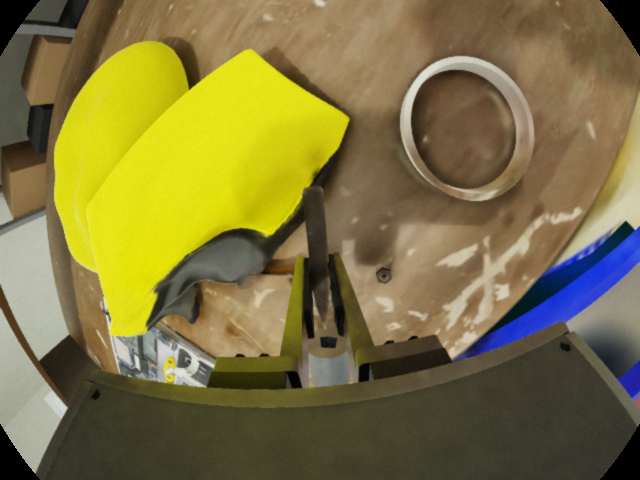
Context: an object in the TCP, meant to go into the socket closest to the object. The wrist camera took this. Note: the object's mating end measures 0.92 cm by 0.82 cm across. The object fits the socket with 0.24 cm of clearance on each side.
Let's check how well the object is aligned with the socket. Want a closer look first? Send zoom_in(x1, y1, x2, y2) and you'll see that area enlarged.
zoom_in(280, 270, 380, 370)
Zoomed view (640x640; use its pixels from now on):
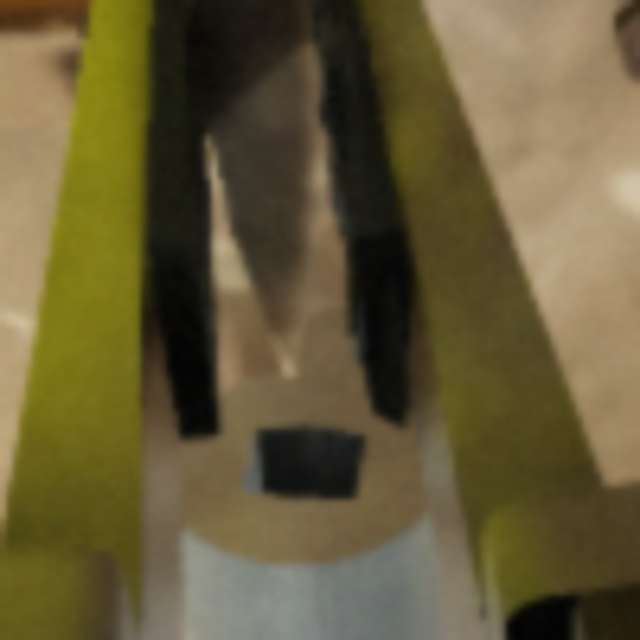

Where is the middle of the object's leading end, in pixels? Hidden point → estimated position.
(287, 346)

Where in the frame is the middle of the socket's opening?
(304, 461)

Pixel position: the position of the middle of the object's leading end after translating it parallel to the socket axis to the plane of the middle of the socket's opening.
(300, 471)

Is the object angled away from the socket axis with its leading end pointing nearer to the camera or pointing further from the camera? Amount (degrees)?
Further, 16.0°

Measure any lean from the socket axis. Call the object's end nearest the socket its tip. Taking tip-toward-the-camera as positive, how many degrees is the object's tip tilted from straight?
-16.0 degrees

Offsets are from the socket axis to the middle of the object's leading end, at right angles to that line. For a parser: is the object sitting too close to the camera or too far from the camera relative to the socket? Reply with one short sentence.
It is too close to the camera.

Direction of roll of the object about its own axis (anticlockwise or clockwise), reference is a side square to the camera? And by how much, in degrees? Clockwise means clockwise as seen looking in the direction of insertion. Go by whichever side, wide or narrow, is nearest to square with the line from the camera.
Hard to tell from this view: probably between 13.0° clockwise and 17.0° anticlockwise. A closer look or another angle would help.

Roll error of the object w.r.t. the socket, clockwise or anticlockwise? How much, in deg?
Can't tell exactly from this view: somewhere between 2.0° anticlockwise and 32.0° anticlockwise. I'd look again from closer, or from another side.

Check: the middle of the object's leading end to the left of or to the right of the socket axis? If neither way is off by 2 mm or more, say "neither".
neither
